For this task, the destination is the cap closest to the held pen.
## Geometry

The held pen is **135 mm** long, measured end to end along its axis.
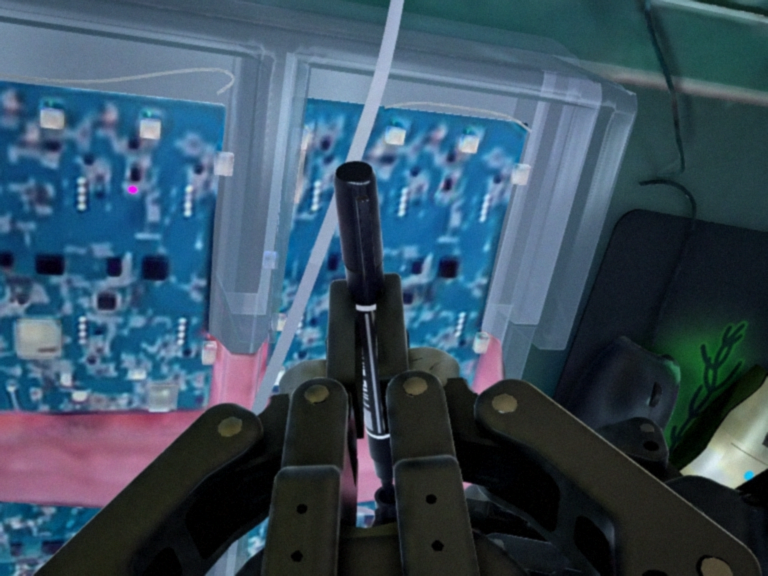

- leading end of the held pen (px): (388,494)
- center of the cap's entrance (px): (389,495)
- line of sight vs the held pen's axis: 31 degrees
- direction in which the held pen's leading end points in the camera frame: [0.06, 0.73, 0.68]

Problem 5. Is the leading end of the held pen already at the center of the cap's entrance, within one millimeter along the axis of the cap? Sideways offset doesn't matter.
yes
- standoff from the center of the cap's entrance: 0.5 mm
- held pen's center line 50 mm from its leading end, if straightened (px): (376,377)
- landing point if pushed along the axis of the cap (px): (388,495)

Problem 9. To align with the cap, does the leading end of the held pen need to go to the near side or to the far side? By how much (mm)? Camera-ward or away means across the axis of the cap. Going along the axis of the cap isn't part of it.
near side, 0.1 mm

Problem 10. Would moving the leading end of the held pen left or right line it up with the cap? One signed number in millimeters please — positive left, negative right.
-0.5

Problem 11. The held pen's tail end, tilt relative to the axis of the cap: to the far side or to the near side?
near side
